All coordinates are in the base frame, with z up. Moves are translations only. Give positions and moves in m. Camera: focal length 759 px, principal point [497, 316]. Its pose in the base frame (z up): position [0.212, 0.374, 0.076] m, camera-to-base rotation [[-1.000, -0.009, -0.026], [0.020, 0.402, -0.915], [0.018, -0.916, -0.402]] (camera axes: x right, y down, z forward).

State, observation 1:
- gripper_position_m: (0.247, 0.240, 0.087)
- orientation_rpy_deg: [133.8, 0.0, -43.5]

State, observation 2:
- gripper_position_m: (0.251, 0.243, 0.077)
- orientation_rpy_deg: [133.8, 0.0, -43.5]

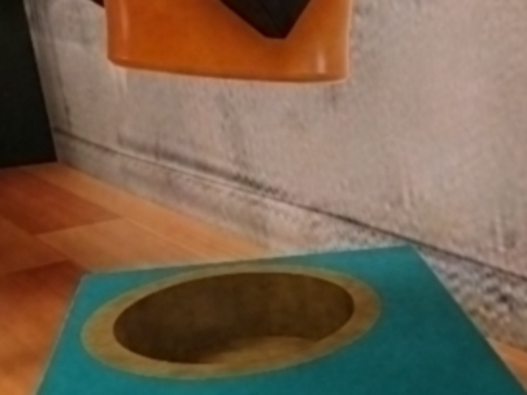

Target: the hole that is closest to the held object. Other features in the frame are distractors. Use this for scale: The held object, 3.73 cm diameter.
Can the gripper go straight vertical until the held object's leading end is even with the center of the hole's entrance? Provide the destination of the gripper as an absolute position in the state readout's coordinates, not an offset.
(0.251, 0.243, 0.035)

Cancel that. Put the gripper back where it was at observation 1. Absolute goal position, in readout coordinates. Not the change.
(0.247, 0.240, 0.087)

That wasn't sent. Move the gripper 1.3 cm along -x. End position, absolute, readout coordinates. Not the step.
(0.238, 0.243, 0.077)
